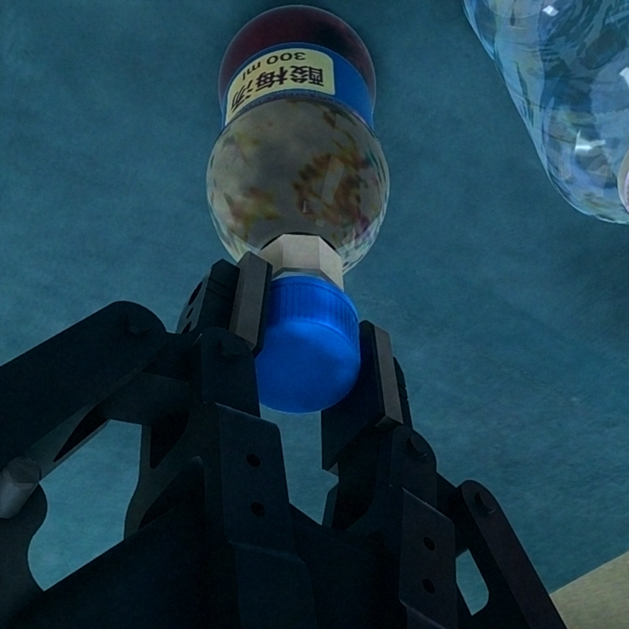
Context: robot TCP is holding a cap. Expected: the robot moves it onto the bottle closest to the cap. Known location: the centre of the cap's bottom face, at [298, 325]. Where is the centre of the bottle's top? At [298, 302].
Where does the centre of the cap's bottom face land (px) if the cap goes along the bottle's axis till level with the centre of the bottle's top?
[298, 297]
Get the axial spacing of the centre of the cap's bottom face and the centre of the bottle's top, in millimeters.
11.0 mm
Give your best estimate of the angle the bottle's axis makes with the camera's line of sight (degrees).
41°
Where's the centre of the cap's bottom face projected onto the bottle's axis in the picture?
[298, 330]
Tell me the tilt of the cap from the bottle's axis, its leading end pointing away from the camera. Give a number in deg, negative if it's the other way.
+6
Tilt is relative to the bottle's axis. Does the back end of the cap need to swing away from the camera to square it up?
Yes
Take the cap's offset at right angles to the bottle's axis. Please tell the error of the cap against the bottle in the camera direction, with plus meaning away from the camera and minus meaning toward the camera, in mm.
-1.6 mm
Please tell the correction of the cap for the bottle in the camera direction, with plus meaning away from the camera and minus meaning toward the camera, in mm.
+1.6 mm
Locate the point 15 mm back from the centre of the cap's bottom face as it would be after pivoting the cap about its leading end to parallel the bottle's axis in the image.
[298, 367]
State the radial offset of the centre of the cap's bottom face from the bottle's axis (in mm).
1.6 mm
